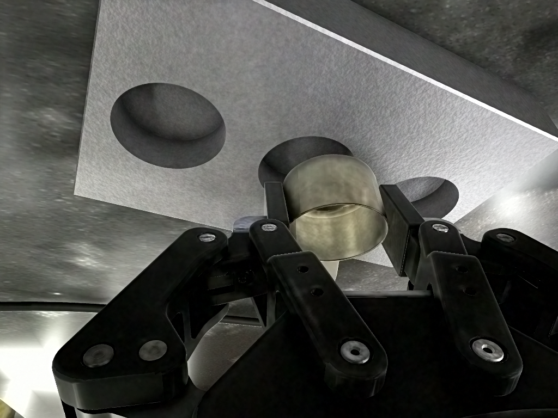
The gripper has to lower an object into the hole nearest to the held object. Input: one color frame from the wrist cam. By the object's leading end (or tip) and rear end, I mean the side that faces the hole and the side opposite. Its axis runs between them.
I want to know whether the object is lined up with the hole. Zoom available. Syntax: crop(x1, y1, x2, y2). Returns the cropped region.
crop(180, 20, 430, 270)
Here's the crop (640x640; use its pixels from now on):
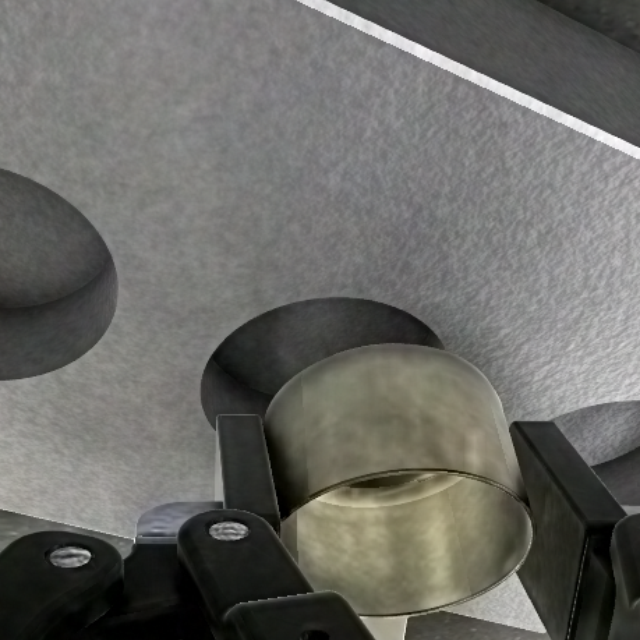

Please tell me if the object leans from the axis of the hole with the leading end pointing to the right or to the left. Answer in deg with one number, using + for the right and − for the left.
0

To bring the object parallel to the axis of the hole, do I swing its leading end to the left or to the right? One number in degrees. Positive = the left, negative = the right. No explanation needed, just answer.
0

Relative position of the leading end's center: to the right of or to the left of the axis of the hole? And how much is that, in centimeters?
right, 0.81 cm

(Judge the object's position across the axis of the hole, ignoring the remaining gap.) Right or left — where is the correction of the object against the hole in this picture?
Left

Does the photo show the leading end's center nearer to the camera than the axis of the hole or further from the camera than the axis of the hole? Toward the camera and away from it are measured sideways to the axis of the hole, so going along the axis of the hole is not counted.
further

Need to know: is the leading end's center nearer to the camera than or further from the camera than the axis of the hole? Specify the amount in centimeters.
further, 0.38 cm

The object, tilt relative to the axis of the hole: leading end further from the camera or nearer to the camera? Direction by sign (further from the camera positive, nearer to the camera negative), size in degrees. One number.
-1

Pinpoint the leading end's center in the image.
(377, 413)

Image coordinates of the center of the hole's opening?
(325, 390)

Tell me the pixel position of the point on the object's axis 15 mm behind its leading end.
(388, 485)

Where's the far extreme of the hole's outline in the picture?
(337, 466)

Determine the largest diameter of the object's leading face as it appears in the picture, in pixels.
220 px

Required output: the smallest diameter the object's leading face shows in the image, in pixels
139 px

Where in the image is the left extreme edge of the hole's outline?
(202, 408)

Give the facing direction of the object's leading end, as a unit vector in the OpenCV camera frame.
[-0.04, -0.80, 0.59]

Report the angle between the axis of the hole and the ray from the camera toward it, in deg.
48 degrees

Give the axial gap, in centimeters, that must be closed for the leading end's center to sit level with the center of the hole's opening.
0.33 cm

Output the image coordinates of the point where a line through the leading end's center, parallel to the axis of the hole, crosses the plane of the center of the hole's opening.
(375, 399)
